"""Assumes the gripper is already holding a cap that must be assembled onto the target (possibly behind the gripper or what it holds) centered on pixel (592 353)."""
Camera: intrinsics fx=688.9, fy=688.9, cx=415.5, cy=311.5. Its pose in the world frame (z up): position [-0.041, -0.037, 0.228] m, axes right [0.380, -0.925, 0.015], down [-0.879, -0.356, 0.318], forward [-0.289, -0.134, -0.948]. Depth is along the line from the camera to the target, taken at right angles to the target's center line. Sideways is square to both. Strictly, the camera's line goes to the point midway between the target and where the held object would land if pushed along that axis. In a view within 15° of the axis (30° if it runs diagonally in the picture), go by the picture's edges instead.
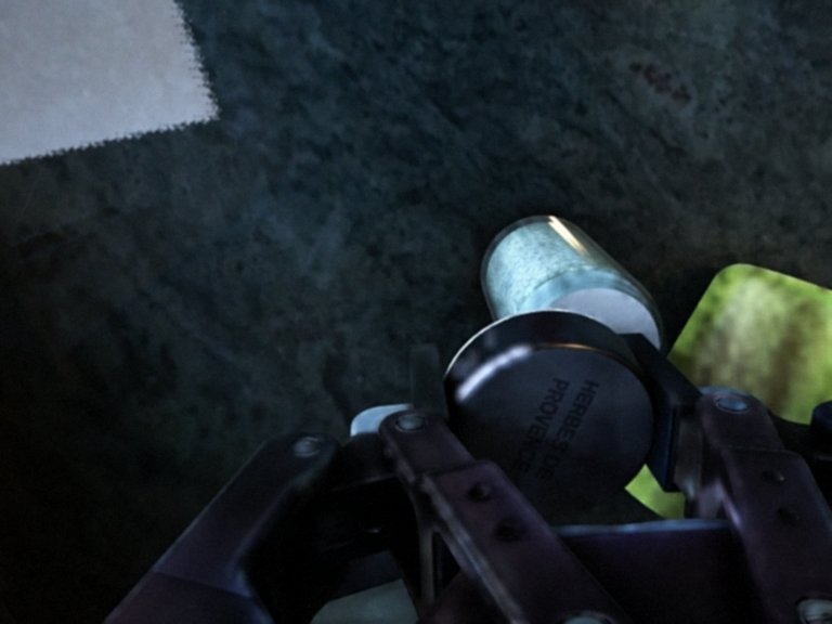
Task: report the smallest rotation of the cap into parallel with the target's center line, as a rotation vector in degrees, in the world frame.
[-3, 6, 0]

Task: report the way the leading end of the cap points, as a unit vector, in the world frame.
[0.11, 0.05, -0.99]

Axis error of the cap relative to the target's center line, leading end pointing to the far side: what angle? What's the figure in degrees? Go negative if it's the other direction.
-6

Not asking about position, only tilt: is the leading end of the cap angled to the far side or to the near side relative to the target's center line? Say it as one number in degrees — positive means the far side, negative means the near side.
-6

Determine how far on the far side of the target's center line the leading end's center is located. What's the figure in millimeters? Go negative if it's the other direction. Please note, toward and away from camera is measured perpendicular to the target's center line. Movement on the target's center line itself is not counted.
-12

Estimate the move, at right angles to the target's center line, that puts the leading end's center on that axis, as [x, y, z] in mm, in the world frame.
[6.0, -19.4, 0.0]

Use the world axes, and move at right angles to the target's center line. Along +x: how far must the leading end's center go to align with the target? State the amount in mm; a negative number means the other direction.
6
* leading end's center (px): (539, 398)
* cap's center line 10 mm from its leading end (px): (547, 424)
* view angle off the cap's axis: 34°
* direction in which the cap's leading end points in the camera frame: [-0.02, -0.43, 0.90]
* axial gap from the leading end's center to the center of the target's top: 31 mm
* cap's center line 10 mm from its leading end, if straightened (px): (547, 419)
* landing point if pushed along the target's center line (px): (517, 347)
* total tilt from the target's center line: 7°
